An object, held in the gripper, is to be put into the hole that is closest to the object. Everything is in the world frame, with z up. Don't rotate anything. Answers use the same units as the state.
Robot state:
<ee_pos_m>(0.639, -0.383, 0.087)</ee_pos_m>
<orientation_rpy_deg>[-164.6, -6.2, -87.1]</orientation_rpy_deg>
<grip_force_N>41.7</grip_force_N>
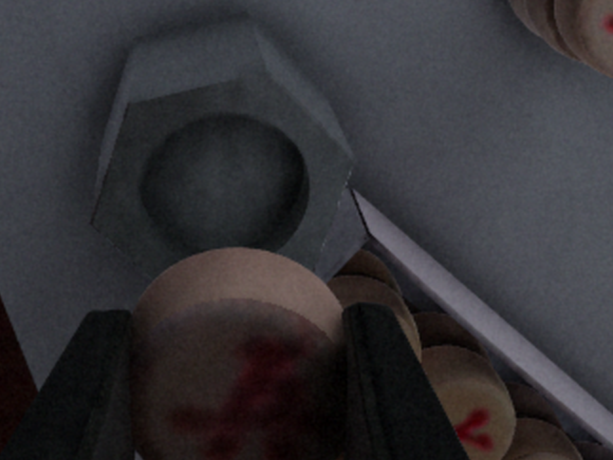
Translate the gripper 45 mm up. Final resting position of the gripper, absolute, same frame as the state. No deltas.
(0.639, -0.383, 0.132)
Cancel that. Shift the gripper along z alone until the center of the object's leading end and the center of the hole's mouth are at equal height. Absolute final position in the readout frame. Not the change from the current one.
(0.639, -0.383, 0.044)
